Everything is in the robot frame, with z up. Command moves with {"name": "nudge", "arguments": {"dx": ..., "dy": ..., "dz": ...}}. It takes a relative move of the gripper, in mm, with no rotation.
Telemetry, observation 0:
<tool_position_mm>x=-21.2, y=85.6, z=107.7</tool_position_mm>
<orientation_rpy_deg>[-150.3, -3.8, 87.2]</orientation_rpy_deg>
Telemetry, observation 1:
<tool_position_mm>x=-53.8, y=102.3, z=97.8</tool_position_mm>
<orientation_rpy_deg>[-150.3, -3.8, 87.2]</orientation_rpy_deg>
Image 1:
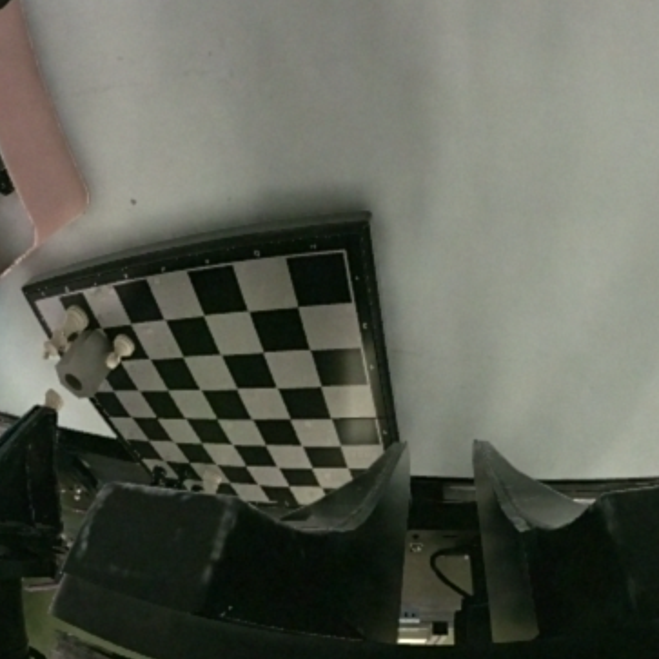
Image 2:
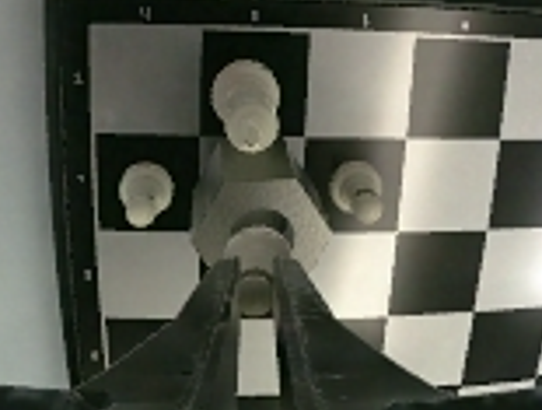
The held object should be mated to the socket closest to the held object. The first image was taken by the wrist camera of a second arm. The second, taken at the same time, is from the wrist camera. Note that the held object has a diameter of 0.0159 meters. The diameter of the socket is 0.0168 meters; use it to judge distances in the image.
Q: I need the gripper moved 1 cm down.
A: {"name": "nudge", "arguments": {"dx": 0.0, "dy": 0.0, "dz": -10.0}}
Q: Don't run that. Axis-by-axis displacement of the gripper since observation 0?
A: x=-32.6, y=16.7, z=-9.9
